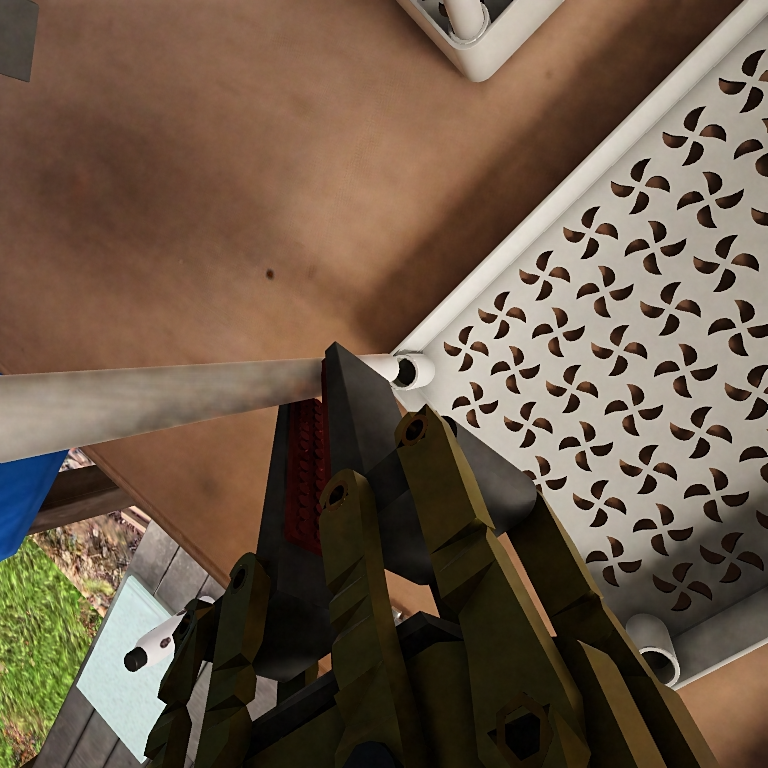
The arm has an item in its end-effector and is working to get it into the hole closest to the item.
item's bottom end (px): (385, 368)
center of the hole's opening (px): (401, 372)
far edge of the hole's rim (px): (388, 373)
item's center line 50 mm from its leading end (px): (328, 375)
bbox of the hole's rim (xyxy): [388, 358, 415, 386]
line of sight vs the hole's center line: 20 degrees
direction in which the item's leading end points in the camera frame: [0.37, -0.08, 0.92]
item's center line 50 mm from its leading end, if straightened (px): (327, 373)
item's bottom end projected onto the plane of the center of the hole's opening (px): (394, 367)
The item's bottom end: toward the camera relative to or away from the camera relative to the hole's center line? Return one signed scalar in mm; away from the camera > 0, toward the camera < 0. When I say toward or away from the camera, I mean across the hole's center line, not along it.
3.1
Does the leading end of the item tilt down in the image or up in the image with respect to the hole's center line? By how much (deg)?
up, 1 degree
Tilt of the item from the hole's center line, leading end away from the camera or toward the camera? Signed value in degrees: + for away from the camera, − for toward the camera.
0
